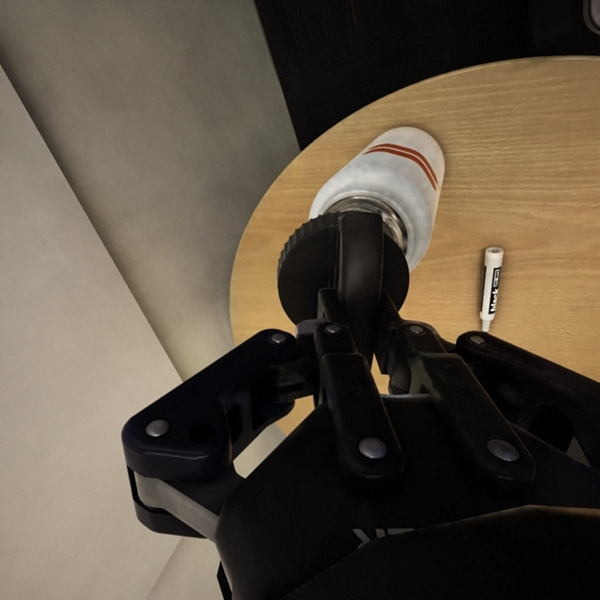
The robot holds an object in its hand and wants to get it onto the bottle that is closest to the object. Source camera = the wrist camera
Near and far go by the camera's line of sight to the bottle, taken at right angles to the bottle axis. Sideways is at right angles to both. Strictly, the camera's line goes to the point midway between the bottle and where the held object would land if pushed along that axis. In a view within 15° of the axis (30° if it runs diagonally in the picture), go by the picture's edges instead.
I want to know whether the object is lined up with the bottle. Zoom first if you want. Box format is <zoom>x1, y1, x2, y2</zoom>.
<zoom>200, 130, 450, 380</zoom>
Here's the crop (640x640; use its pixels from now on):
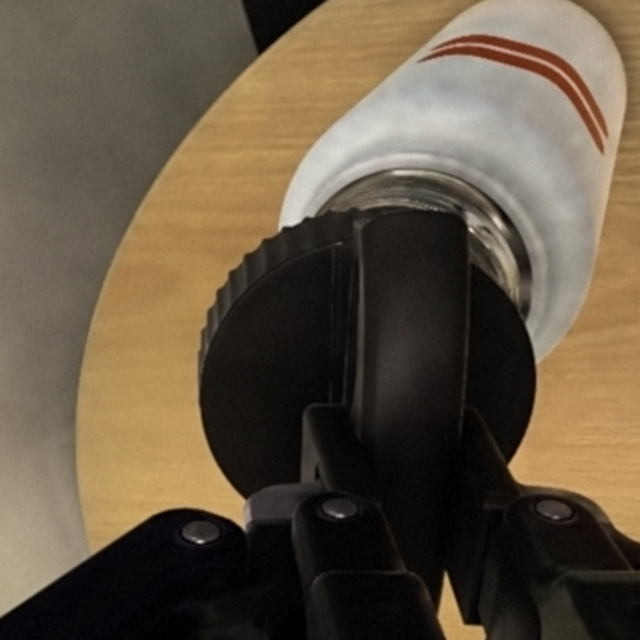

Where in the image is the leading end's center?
(356, 362)

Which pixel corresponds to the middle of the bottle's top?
(397, 308)

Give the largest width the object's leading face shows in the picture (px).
318 px

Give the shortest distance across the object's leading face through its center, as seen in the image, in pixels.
287 px

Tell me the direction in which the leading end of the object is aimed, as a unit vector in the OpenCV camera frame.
[-0.03, -0.45, 0.89]

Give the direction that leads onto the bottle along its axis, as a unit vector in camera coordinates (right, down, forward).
[0.34, -0.50, 0.80]

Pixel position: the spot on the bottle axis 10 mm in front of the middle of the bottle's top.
(388, 324)

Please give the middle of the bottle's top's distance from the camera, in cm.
25.6 cm

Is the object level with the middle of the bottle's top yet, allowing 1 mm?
No

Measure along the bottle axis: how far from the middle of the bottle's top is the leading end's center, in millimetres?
43 mm

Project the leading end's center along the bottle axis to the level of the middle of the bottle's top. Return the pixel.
(400, 288)

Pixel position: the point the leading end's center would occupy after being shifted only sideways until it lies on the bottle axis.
(353, 384)

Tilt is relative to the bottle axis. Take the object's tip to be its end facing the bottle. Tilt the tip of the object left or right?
Right

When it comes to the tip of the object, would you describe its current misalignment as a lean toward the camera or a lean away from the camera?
Away

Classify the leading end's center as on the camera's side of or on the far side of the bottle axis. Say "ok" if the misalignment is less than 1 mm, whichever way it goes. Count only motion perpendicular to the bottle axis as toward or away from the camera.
Camera's side

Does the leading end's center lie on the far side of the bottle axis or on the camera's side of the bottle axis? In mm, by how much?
Camera's side, 5 mm

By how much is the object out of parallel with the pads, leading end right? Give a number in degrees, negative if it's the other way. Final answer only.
0.0
